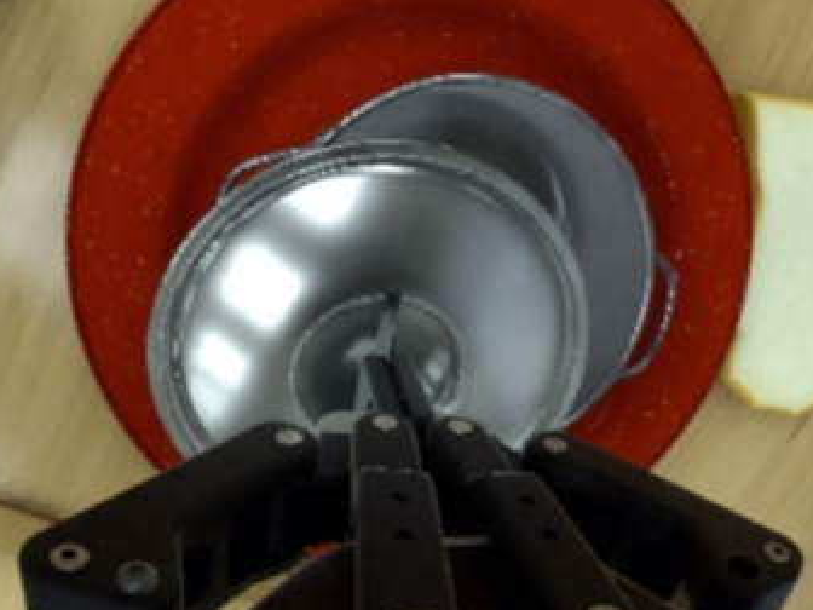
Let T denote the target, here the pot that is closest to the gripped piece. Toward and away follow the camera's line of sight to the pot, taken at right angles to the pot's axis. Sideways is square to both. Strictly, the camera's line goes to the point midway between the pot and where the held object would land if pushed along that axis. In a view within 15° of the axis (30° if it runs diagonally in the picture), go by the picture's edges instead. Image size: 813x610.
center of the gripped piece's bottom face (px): (374,360)
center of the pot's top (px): (472,288)
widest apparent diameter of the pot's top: 409 px
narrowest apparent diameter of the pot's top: 382 px
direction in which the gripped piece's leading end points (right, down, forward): [-0.01, -0.41, 0.91]
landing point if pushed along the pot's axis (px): (370,344)
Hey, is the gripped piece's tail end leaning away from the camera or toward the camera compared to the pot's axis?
away
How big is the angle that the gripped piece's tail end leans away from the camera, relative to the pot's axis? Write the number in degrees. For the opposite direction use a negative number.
+6
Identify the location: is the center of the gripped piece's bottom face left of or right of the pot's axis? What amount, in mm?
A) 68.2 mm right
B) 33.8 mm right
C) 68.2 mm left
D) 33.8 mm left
D
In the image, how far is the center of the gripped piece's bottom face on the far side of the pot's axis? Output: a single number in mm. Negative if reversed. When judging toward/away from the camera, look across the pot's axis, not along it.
+0.3
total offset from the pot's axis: 33.8 mm
